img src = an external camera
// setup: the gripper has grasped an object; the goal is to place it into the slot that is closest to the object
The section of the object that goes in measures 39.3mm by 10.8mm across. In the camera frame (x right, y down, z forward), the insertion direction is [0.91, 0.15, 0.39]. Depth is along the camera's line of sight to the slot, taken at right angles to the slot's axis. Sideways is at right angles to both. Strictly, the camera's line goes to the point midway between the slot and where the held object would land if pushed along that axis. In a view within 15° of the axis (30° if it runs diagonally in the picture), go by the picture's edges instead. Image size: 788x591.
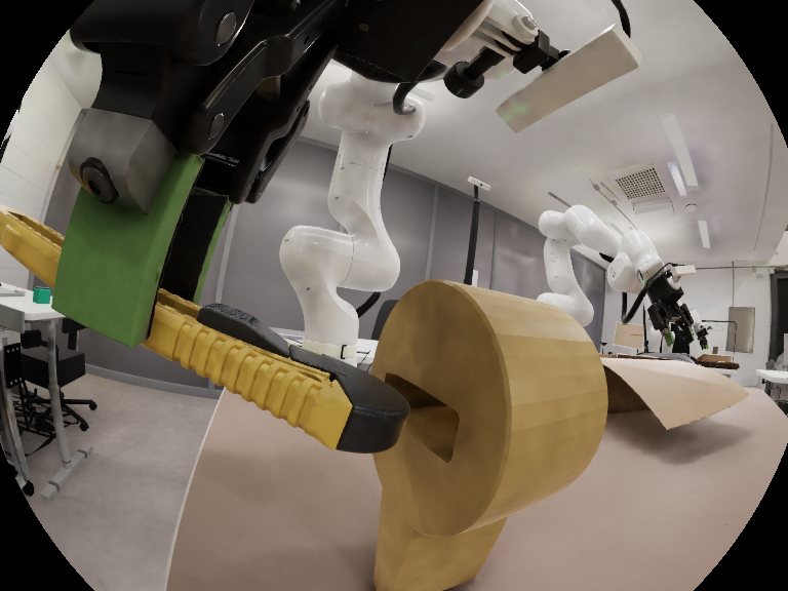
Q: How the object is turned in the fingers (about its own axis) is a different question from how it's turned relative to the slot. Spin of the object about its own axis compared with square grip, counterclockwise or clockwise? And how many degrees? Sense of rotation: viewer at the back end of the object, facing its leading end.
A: 2 deg counterclockwise

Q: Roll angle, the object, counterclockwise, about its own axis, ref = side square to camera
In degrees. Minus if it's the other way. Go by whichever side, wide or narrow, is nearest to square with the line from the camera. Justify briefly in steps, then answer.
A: Across its leading end, its midline runs from (389, 426) to (403, 393)
Square to the camera, that would run from (391, 428) to (400, 392)
So it's rolled about 17° clockwise
So: -17

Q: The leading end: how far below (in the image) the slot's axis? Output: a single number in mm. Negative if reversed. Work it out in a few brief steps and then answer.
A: Leading end at (396, 410), slot at (411, 409)
Gap along the axis ≈ 6.6 mm
Pushed straight in, it lands at (418, 409)
Its miss has a component of 0.4 px down in the image
Scale that way ≈ 3.61 px/mm
Offset = 0.4 / 3.61 = 0.1 mm
So: 0.1

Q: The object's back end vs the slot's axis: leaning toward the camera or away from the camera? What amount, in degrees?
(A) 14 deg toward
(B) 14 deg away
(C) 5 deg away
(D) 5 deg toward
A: D

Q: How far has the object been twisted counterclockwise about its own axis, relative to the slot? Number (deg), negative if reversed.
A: -4

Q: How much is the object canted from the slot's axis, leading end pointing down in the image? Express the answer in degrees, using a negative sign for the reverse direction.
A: 13

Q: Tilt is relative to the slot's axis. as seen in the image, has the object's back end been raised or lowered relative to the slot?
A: it's been raised.

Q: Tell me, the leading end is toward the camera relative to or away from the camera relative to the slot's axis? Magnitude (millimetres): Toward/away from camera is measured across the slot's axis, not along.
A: 4.1 mm toward

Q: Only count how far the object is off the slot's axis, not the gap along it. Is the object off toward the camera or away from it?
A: toward
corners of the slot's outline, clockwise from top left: (386, 369), (461, 409), (450, 467), (381, 408)
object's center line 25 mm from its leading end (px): (301, 382)
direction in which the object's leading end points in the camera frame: [0.85, 0.38, 0.36]
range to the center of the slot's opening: 8.2 cm
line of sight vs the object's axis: 61 deg
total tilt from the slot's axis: 14 deg
